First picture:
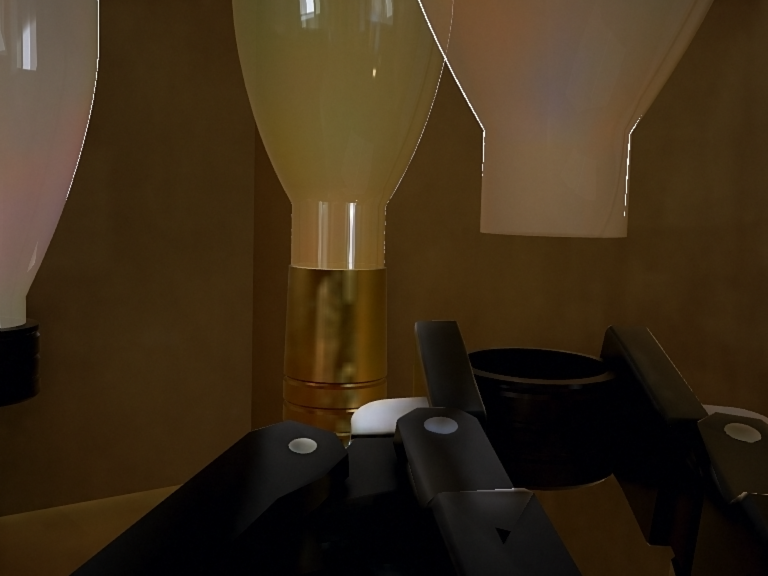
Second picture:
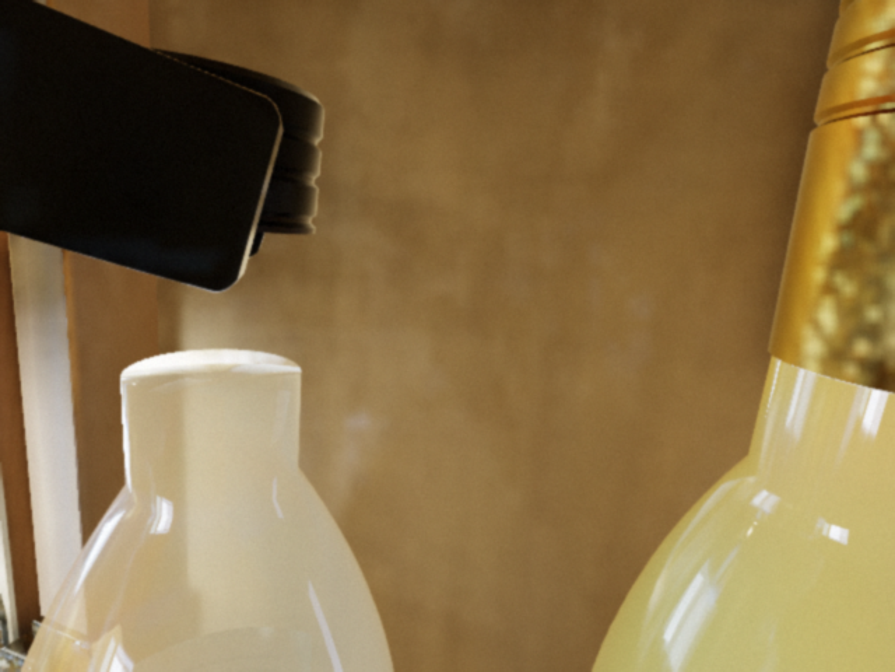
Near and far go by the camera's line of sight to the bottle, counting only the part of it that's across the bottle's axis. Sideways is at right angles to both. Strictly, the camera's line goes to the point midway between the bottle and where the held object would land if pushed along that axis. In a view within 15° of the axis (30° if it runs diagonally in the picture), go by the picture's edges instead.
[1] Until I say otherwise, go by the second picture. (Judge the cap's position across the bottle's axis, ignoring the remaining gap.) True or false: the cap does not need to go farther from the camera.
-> False
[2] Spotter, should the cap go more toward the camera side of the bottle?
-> No
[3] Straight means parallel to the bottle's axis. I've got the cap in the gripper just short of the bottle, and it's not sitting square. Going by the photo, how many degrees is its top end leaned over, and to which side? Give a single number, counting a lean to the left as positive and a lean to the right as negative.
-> -2.3°
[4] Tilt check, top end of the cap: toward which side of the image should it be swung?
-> Left
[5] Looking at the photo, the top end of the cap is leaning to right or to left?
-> right
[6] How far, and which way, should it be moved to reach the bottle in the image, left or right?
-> 1.4 mm right
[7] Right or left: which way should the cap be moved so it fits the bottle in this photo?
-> right
